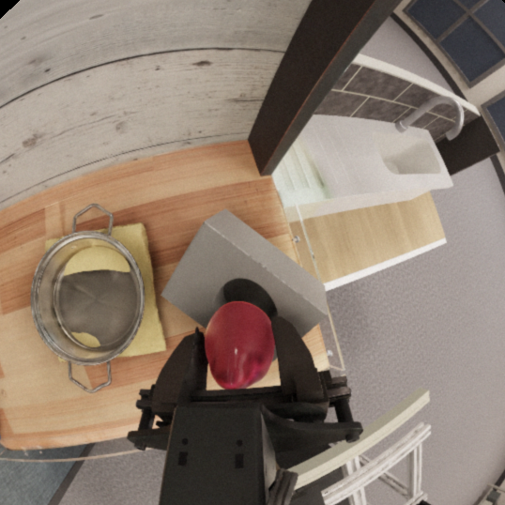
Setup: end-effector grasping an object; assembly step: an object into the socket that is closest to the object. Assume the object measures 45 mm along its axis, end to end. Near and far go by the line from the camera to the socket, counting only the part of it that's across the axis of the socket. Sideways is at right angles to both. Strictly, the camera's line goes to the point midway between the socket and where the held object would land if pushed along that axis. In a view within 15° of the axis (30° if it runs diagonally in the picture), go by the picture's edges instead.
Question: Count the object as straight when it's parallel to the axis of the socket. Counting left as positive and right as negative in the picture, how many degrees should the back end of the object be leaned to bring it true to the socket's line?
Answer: 13°
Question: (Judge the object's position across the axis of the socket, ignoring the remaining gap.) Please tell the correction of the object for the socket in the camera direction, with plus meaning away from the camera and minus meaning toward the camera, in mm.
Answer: -5.7 mm
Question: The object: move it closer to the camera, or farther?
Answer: Closer
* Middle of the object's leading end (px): (240, 329)
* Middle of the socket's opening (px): (243, 311)
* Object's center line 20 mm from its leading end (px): (238, 354)
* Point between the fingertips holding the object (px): (239, 339)
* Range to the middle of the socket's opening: 15.7 cm
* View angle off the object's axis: 44°
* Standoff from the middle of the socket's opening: 10.8 mm
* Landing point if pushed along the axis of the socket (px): (244, 319)
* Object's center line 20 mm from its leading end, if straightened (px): (231, 351)
